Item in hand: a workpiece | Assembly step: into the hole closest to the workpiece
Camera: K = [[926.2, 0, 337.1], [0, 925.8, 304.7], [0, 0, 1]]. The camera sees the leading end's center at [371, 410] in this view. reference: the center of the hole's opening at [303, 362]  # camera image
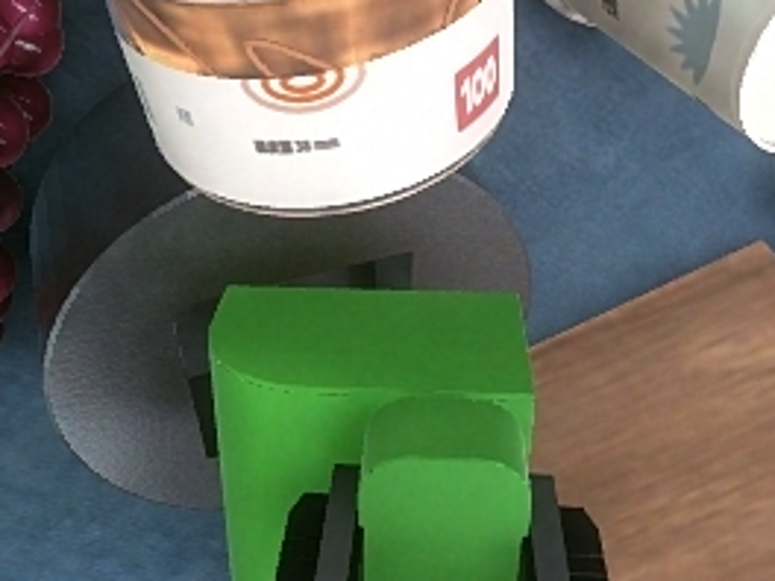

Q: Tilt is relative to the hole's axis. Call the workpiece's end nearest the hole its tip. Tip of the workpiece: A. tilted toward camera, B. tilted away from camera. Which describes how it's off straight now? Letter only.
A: B
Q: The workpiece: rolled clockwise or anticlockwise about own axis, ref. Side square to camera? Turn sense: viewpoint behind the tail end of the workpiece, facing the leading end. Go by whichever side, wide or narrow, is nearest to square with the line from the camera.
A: anticlockwise
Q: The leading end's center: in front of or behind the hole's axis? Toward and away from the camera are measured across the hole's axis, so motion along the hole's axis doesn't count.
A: in front
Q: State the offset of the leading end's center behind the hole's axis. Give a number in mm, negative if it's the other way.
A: -23.0
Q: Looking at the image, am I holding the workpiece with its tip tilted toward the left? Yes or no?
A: No
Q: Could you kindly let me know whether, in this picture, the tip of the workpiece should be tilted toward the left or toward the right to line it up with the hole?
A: The tip should be tilted toward the left.
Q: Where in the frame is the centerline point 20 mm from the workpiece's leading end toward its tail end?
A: [364, 465]
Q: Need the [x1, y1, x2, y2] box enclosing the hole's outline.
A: [169, 250, 412, 459]
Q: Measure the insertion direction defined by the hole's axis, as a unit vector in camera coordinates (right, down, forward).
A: [-0.28, -0.67, 0.68]
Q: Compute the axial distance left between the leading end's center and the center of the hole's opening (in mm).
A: 40.4
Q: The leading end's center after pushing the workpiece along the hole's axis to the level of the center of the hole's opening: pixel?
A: [322, 291]
